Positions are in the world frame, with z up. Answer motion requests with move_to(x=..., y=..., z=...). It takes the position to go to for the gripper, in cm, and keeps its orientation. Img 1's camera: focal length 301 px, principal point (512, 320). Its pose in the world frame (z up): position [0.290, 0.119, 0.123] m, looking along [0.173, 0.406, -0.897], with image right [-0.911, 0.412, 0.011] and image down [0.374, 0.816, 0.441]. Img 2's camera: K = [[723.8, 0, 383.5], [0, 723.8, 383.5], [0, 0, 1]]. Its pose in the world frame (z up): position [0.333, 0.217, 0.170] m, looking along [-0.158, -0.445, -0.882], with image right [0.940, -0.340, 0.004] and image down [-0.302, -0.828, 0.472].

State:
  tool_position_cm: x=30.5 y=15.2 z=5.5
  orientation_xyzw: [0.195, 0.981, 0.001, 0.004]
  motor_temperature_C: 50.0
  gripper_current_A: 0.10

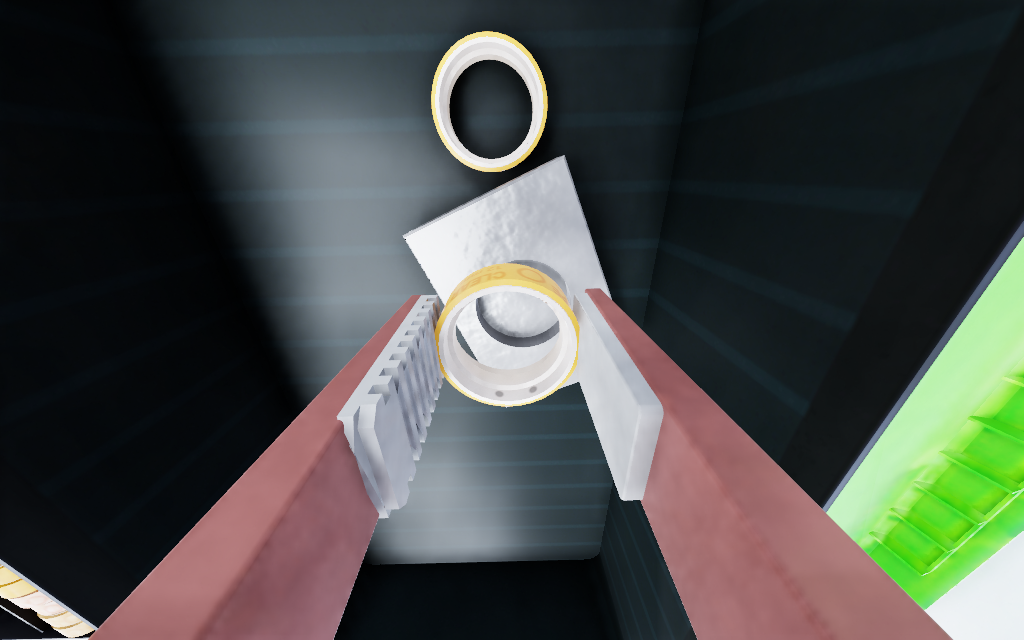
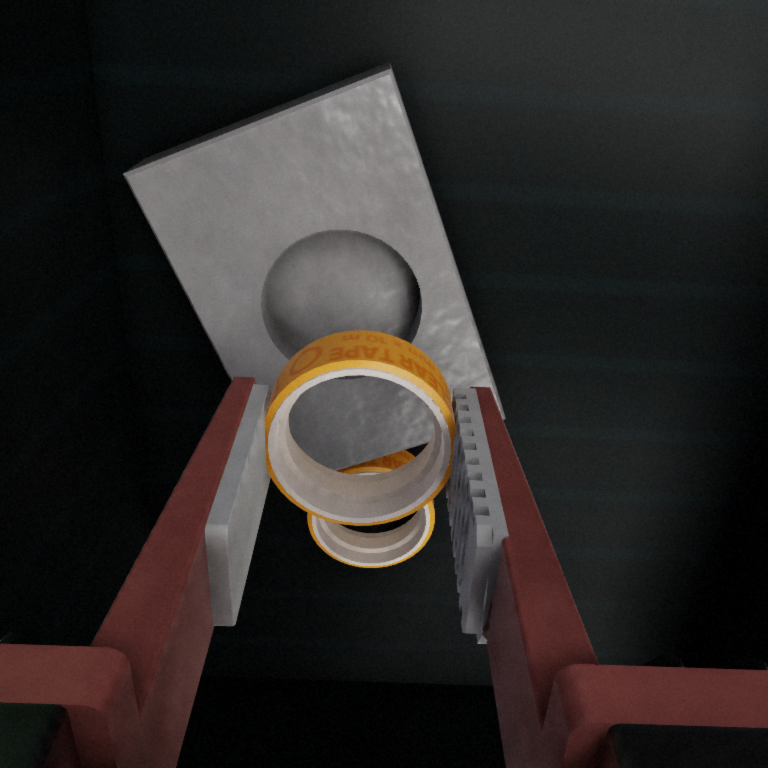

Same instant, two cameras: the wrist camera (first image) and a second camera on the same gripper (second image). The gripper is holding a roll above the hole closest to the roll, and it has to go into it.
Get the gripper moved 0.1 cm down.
move_to(x=30.5, y=15.2, z=5.4)

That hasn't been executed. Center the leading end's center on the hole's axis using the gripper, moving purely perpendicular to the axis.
move_to(x=30.3, y=16.2, z=5.5)
